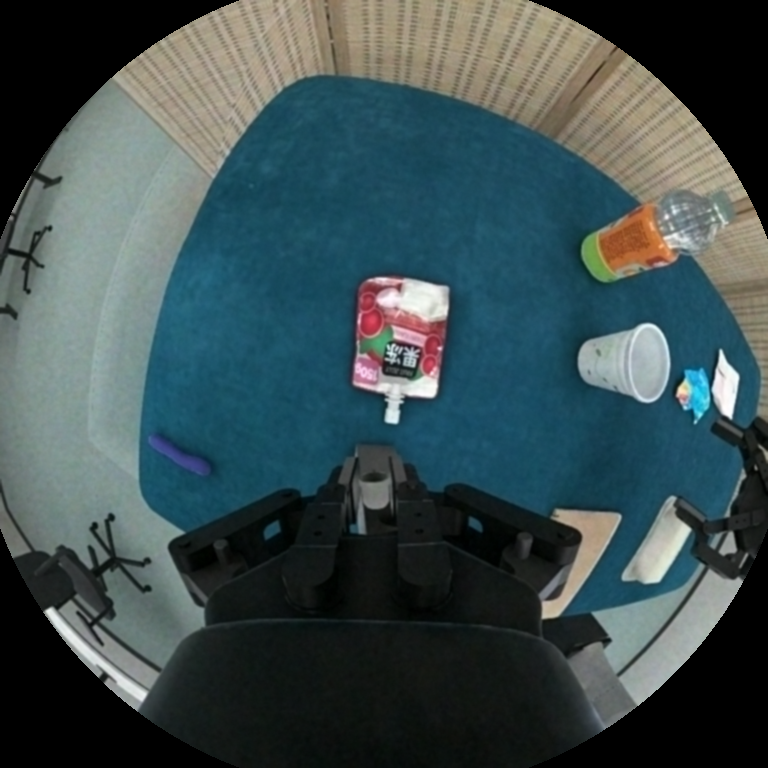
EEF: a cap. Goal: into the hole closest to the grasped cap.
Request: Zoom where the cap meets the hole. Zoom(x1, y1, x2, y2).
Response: zoom(300, 420, 450, 570)
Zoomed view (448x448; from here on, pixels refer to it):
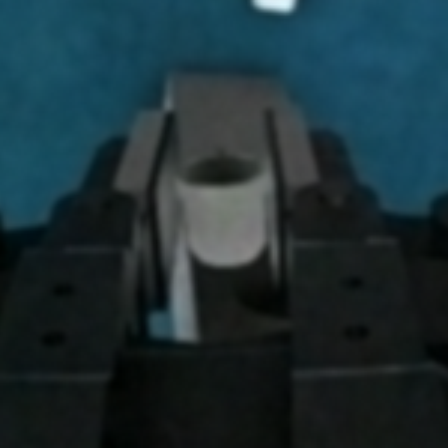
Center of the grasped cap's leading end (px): (228, 251)
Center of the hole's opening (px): (286, 289)
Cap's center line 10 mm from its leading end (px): (224, 203)
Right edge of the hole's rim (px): (342, 294)
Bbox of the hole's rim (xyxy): [230, 262, 341, 320]
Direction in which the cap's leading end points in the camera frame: [0.06, 1.00, 0.05]
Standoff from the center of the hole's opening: 4.7 mm
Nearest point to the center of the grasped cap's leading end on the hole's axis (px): (288, 268)
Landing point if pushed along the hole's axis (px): (226, 272)
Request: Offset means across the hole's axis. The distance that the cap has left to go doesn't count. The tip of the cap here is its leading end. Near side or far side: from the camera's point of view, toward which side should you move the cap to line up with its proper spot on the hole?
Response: Near side
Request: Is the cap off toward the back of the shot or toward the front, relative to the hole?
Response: Toward the back
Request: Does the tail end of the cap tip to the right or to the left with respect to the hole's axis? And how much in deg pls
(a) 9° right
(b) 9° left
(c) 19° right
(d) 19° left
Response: b
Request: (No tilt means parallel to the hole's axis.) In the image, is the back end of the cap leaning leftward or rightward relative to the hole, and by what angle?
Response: Leftward, 9°
